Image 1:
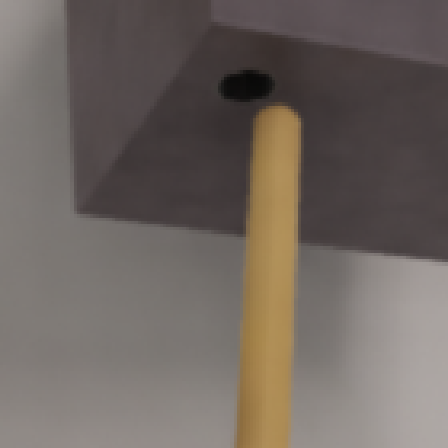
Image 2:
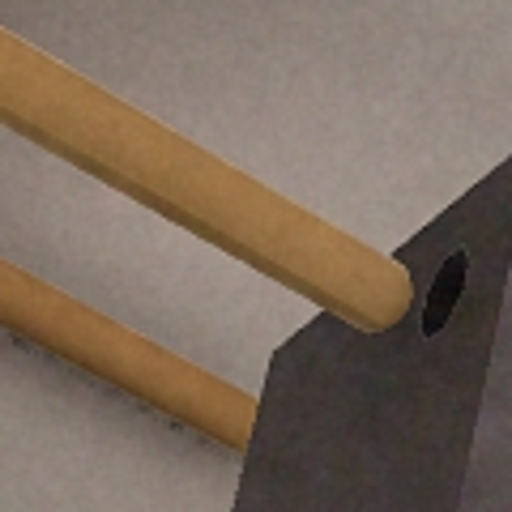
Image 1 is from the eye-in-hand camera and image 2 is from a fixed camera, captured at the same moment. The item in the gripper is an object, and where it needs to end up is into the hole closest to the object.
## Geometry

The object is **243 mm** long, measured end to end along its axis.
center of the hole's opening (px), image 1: [246, 86]
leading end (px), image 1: [277, 113]
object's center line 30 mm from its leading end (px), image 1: [265, 384]
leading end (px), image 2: [400, 308]
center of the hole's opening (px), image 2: [444, 293]
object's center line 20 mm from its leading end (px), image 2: [127, 149]
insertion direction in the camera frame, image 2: [0.93, 0.37, 0.05]
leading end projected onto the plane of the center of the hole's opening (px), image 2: [443, 325]
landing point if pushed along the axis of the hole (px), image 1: [275, 85]
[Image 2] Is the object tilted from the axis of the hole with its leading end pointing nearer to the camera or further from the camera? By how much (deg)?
nearer, 1°
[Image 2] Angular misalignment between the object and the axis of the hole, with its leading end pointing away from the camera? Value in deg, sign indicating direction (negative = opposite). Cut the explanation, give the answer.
-1
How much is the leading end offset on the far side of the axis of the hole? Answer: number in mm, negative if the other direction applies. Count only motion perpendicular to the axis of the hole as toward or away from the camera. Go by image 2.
-2.4
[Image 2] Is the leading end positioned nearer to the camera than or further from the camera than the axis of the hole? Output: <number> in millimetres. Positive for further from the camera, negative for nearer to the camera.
-2.4
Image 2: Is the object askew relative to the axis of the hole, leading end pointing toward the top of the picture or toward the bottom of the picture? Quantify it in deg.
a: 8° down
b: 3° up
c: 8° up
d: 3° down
a
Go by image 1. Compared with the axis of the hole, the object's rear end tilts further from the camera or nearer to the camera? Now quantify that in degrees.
nearer, 6°
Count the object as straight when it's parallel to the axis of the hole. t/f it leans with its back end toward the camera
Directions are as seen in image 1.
true
